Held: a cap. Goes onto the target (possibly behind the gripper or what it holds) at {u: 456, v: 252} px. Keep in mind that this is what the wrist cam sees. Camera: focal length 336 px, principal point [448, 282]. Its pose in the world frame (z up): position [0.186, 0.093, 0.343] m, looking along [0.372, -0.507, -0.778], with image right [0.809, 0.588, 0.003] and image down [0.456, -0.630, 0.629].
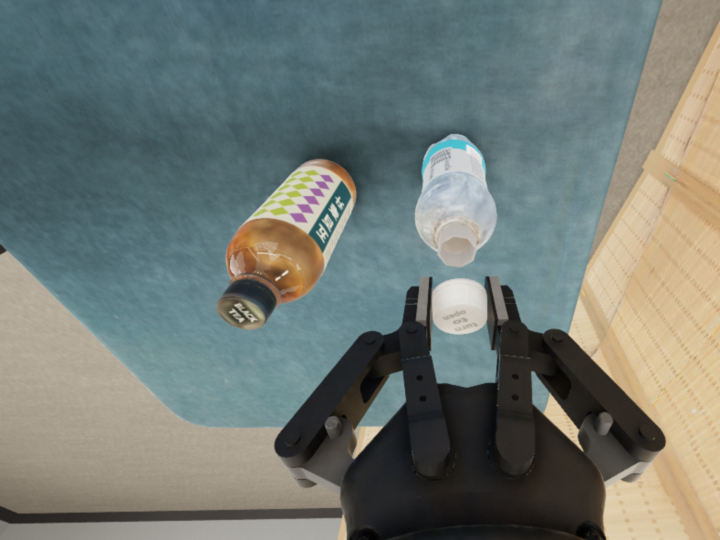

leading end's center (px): [459, 296]
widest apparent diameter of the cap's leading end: 55 px
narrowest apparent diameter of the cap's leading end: 34 px
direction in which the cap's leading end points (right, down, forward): [-0.02, -0.76, 0.65]
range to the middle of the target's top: 21.6 cm
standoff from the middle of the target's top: 36.4 mm
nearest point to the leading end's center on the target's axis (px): [458, 288]
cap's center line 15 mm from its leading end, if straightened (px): [459, 314]
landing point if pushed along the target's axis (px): [457, 259]
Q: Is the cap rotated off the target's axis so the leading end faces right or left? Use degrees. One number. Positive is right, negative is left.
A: -0.3
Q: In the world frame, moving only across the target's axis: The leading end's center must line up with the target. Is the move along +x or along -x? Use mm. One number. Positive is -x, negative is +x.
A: 3.6
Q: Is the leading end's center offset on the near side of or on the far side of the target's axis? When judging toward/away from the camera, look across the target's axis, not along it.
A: far side
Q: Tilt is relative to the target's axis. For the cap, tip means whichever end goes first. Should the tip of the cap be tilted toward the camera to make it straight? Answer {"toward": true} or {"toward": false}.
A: {"toward": false}
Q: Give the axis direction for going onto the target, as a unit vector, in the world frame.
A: [0.00, 0.00, -1.00]
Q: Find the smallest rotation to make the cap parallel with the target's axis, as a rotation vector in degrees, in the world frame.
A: [-8, -7, 0]
